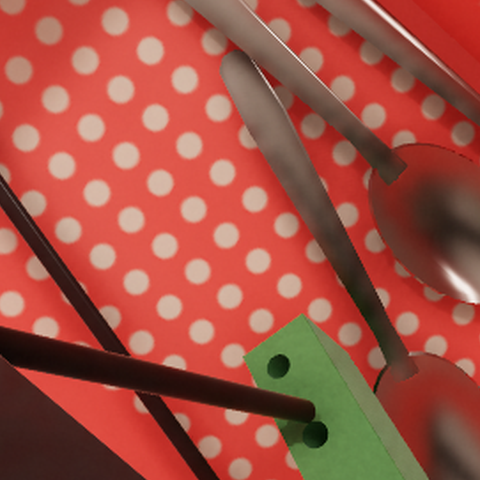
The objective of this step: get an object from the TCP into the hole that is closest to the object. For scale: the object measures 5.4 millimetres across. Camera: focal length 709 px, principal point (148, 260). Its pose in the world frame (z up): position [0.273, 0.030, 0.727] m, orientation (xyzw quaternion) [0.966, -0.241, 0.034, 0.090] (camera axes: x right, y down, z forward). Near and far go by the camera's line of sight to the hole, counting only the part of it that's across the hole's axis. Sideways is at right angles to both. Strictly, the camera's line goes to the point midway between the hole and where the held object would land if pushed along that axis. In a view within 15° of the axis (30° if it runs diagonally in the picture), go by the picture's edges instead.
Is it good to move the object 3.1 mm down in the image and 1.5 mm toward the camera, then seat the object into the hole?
No. Tilt the object's back end 12° up in the image, pivoting on its leading end. Then make that move, and slide it straight in.
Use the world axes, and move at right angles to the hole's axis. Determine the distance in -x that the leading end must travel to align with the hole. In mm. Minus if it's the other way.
2.2
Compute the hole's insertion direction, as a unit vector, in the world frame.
[0.33, -0.79, -0.51]
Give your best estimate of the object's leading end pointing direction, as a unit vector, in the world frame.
[0.49, -0.67, -0.55]
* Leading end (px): (305, 411)
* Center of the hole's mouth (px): (315, 434)
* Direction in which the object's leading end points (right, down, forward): [0.68, 0.26, 0.68]
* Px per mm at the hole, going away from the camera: 4.0
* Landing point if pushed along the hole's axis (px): (317, 419)
